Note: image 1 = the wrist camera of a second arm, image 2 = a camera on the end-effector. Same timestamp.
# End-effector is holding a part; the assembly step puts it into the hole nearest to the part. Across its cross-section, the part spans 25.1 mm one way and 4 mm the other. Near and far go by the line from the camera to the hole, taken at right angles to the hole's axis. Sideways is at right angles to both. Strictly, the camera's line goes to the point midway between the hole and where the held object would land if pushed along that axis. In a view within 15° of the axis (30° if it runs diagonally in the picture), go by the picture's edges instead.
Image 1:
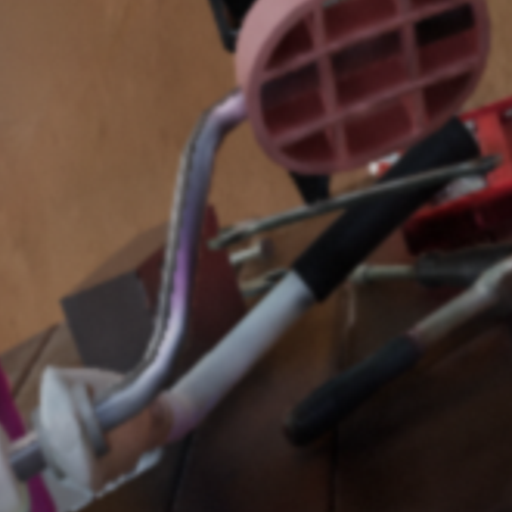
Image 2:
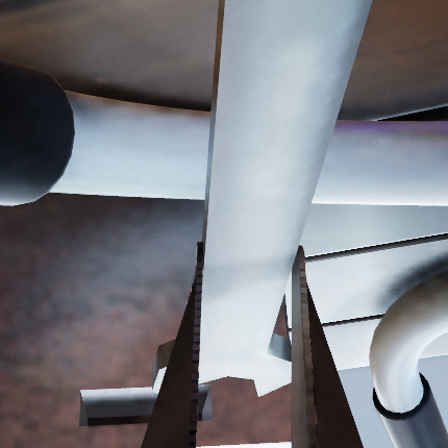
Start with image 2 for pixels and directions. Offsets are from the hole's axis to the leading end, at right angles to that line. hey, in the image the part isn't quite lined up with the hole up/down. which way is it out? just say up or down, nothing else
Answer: down
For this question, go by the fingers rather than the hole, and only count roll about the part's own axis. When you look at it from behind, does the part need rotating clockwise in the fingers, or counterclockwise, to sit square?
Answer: clockwise
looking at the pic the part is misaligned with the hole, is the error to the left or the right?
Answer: to the right
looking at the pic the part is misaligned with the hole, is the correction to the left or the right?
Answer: to the left
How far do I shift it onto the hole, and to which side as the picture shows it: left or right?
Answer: 13.8 mm to the left
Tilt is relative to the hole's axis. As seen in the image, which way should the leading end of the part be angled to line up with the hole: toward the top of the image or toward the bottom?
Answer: top
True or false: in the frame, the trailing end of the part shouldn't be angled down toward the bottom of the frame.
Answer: False
